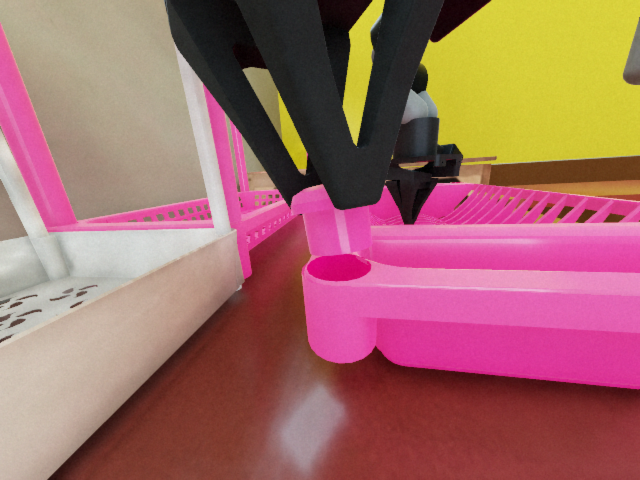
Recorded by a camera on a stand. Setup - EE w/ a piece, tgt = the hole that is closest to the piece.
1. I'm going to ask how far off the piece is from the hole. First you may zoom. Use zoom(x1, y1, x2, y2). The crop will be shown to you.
zoom(310, 180, 450, 320)
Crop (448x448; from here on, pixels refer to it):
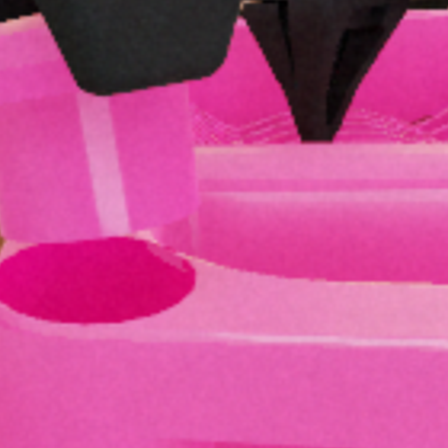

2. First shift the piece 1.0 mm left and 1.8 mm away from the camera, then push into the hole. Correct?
No. Swing the piece's top 7 degrees right and 9 degrees towards the camera, pivoting on its leading end. Then make that move, and push it straight in.
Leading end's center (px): [98, 216]
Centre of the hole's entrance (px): [91, 275]
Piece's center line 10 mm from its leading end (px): [84, 127]
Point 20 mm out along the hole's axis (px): [85, 105]

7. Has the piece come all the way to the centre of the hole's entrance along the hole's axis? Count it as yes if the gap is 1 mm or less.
No
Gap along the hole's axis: 7.8 mm
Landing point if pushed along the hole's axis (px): [100, 281]
